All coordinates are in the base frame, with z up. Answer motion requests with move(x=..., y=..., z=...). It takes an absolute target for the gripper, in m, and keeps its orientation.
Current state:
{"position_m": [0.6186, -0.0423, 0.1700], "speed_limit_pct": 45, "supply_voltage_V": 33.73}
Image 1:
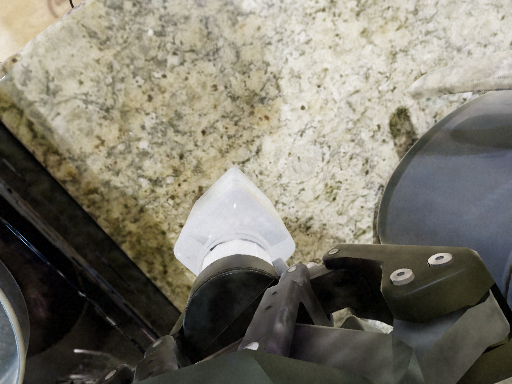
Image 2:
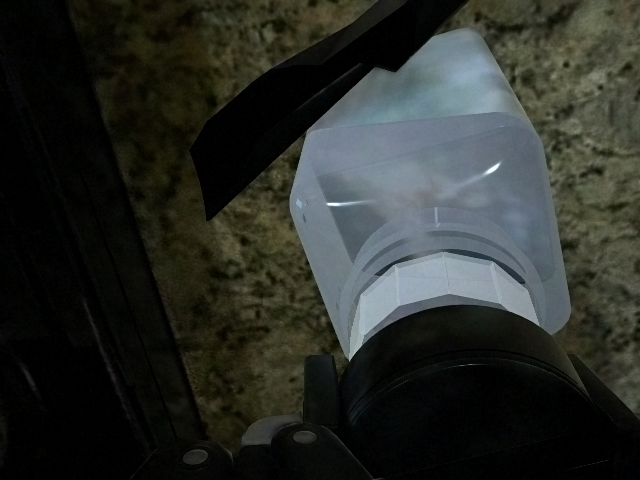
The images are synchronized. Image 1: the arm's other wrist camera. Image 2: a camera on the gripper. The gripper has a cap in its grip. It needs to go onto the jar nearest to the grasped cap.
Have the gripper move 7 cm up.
move(x=0.6186, y=-0.0423, z=0.2400)
